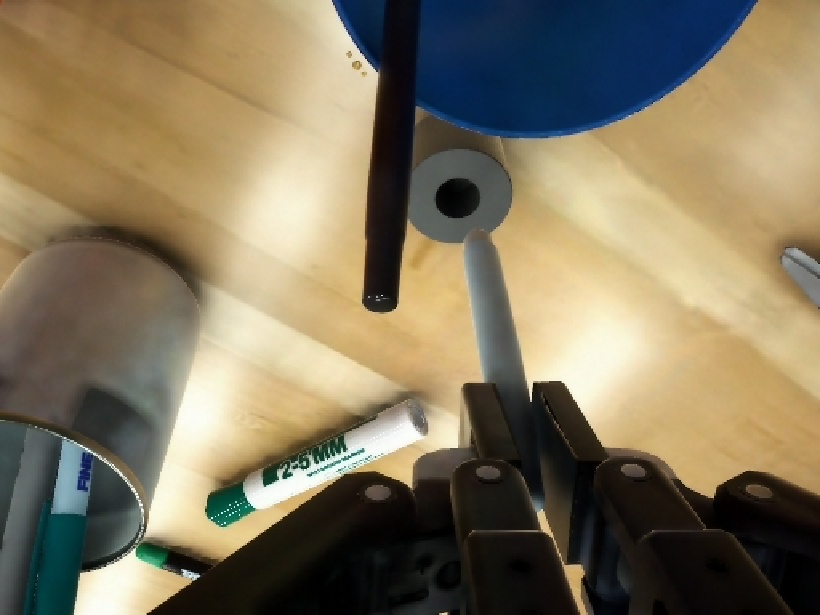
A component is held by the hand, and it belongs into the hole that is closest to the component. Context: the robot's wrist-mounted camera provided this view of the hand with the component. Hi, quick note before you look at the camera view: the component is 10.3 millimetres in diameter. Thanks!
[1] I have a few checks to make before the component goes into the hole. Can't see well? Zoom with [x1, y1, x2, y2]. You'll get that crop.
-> [380, 130, 560, 310]
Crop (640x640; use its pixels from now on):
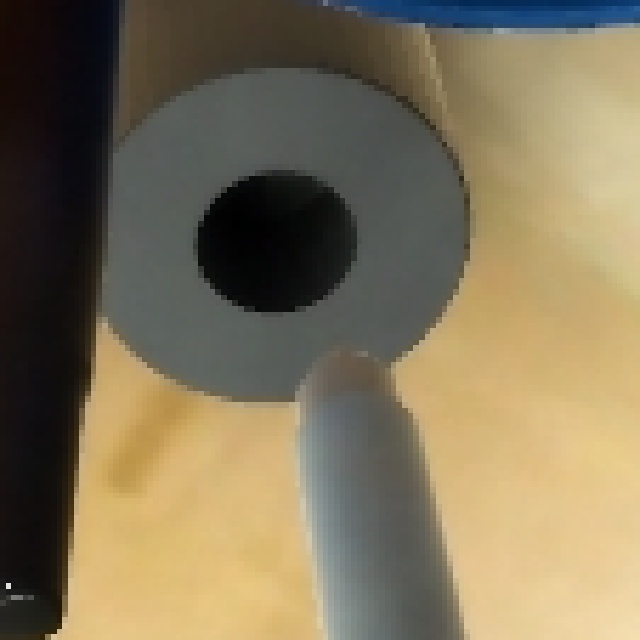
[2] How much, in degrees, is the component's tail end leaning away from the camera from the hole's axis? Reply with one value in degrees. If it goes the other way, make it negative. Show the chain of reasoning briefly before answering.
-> If it were straight, the component would be seen about 33° from end-on
It's seen about 33° from end-on
Its tail end leans 33 - 33 = 0°
Final answer: 0
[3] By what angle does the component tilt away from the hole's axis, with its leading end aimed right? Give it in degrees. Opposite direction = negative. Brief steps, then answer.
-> Leading end at (338, 348)
30 mm back along its center line: (378, 558)
If it were straight, that would be at (371, 561)
The difference has a component of 7.5 px right
At about 13.29 px/mm, that's 7.5 / 13.29 = 0.6 mm
Its tail end leans asin(0.6 / 30) = 1° that way, so its leading end points left
Final answer: -1
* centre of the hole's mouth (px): (276, 243)
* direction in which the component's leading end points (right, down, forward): [-0.03, -0.61, 0.79]
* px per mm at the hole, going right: 11.3
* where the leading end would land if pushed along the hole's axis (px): (324, 254)
